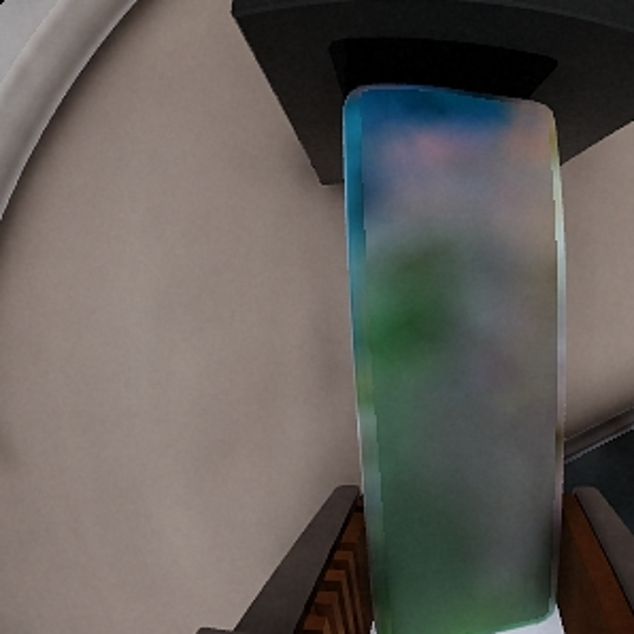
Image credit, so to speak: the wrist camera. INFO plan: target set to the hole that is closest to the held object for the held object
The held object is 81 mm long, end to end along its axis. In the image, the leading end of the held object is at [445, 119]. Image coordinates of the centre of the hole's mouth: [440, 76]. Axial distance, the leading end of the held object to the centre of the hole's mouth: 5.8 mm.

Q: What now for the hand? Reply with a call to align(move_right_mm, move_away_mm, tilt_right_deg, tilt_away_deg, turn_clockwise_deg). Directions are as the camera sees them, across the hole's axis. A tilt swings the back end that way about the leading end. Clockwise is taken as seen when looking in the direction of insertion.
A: align(-0.6, -5.0, -1, 9, 0)

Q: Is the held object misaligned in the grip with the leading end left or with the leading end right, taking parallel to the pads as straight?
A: Left
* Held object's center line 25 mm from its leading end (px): [453, 259]
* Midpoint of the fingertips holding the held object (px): [466, 531]
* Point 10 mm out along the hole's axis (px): [442, 131]
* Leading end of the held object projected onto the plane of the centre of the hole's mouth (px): [444, 89]
